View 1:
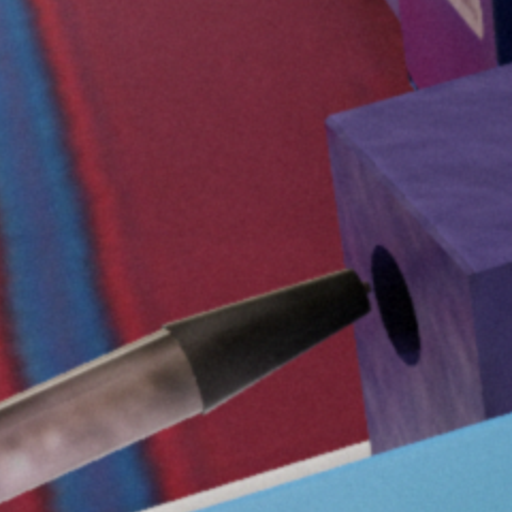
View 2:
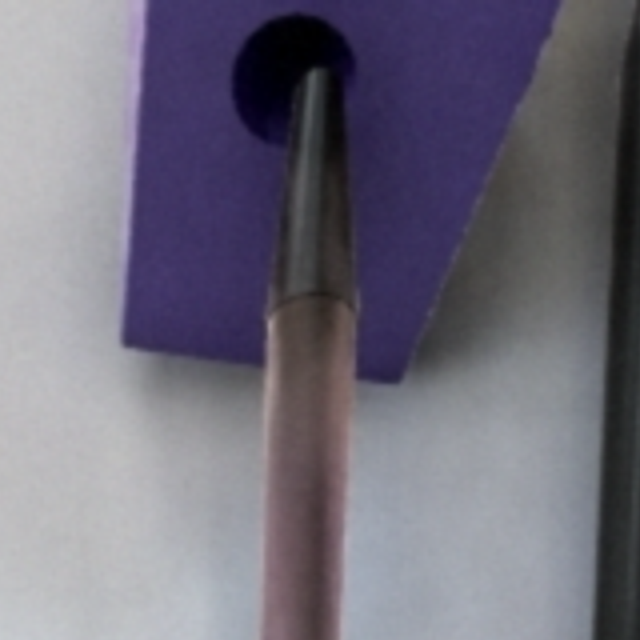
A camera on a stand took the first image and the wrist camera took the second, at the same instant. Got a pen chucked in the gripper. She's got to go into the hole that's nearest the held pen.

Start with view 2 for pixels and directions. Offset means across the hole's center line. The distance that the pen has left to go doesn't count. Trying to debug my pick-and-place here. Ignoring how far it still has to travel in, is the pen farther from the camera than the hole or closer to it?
Closer
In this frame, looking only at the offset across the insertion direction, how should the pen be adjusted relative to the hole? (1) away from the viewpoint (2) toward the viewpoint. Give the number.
1
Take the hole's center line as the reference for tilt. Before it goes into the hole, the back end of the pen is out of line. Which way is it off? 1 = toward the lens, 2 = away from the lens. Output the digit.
2
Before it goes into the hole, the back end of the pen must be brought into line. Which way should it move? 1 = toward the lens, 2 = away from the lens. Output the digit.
1
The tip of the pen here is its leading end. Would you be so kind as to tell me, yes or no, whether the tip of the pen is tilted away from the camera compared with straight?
No
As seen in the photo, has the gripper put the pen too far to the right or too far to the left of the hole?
It has put it too far to the right.
